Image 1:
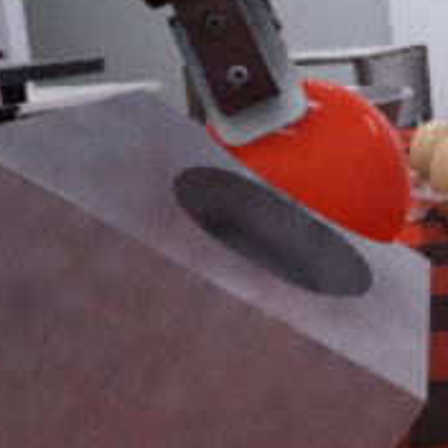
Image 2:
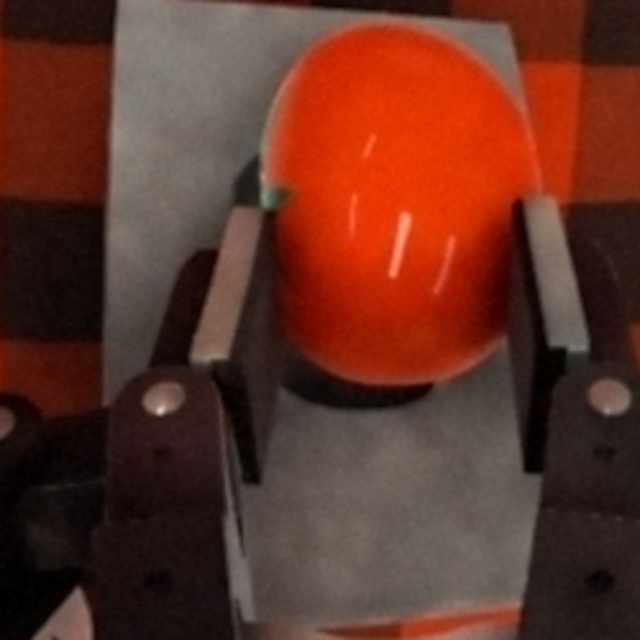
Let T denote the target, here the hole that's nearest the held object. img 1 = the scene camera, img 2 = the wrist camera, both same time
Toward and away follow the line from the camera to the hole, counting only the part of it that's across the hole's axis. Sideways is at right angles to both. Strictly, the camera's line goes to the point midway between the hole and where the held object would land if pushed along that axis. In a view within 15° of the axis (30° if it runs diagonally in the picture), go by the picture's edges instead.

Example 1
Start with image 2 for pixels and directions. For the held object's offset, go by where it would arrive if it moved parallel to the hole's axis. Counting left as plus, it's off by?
-2.3 mm

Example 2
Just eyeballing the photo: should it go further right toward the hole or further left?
It should go further left.

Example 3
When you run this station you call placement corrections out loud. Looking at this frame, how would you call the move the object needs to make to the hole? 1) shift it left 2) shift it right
1

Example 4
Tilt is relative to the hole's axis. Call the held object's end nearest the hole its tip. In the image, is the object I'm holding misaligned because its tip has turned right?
Yes

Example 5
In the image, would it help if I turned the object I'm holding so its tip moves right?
No
